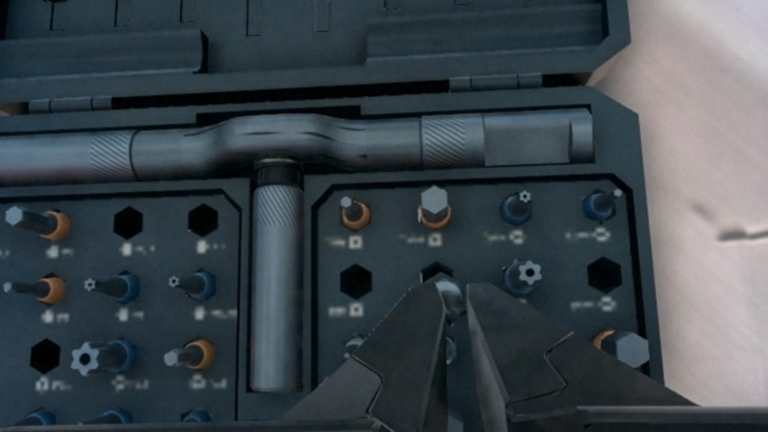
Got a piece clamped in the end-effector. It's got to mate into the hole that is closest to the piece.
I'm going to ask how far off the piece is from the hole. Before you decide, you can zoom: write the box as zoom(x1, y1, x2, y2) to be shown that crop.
zoom(370, 230, 480, 340)
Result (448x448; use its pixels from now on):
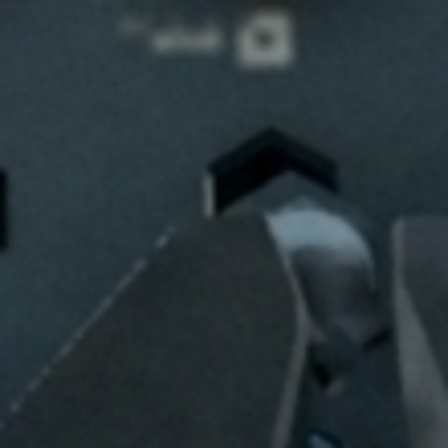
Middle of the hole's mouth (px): (273, 201)
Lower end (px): (290, 244)
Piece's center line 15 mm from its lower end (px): (315, 300)
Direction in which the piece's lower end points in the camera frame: [0.02, -0.04, 1.00]
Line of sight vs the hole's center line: 4 degrees
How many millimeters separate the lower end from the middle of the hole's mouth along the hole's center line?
Can't tell exactly from nearly end-on: about 10 to 25 mm. A look from the side would settle it.
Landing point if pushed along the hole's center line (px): (289, 258)
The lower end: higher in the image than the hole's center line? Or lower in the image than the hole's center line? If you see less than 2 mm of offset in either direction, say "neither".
Lower
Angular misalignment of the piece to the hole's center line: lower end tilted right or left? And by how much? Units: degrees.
3 degrees left
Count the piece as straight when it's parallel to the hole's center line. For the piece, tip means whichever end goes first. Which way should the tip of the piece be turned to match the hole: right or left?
Right
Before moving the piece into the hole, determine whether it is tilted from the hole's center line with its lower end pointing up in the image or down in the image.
Up
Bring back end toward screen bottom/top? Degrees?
Toward screen top, 12°
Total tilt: 12 degrees
